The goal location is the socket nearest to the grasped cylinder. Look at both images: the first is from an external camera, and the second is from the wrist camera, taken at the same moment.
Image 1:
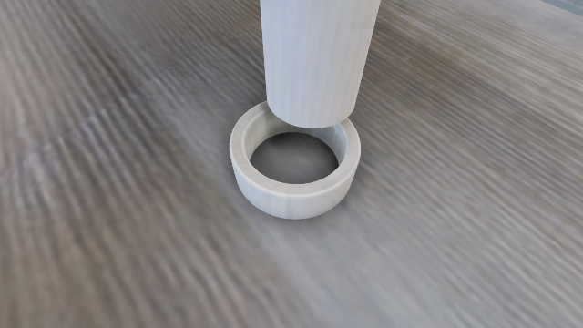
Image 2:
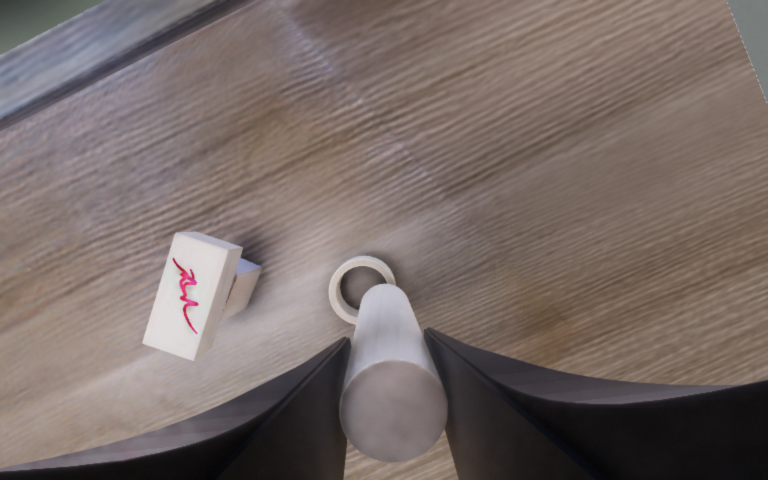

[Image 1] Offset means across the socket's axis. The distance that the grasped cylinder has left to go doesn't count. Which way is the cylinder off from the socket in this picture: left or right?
right

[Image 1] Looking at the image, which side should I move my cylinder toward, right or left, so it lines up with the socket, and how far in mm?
Left, 4.2 mm

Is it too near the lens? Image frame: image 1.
No

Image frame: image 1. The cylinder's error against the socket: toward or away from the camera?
Away

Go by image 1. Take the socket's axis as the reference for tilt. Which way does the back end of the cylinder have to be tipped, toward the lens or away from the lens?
Toward the lens
